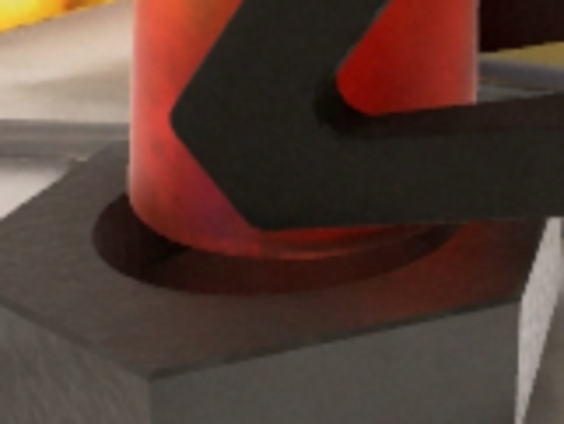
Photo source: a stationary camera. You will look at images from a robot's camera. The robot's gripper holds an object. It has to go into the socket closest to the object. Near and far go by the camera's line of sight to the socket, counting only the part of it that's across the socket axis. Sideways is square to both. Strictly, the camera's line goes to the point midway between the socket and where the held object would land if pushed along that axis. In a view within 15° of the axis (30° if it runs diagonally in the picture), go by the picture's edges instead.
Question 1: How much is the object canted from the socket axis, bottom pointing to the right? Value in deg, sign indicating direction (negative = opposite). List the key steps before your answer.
Bottom at [312, 174]
10 mm back along its center line: [313, 94]
If it were straight, that would be at [311, 91]
The difference has a component of 2.1 px to the right
At about 9.71 px/mm, that's 2.1 / 9.71 = 0.2 mm
Its rear end leans asin(0.2 / 10) = 1° that way, so its bottom points to the left
Final answer: -1
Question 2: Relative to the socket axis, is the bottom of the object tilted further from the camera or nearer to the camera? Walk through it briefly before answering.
Bottom at [312, 174]
10 mm back along its center line: [313, 94]
If it were straight, that would be at [311, 91]
The difference has a component of 2.2 px nearer to the camera
At about 2.93 px/mm, that's 2.2 / 2.93 = 0.8 mm
Its rear end leans asin(0.8 / 10) = 5° that way, so its bottom points further from the camera
Final answer: Further
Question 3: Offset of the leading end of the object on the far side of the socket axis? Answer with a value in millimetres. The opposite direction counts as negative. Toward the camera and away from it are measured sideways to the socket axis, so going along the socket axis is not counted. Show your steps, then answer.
Bottom at [312, 174], socket at [292, 209]
Gap along the axis ≈ 1.9 mm
Pushed straight in, it lands at [312, 189]
Its miss has a component of 18.6 px further from the camera
Scale that way ≈ 3.68 px/mm
Offset = 18.6 / 3.68 = 5.1 mm
Final answer: 5.1
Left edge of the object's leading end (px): [129, 183]
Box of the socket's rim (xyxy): [92, 146, 469, 296]
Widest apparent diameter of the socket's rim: 380 px
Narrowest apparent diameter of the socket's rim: 146 px
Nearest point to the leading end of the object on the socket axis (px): [292, 194]
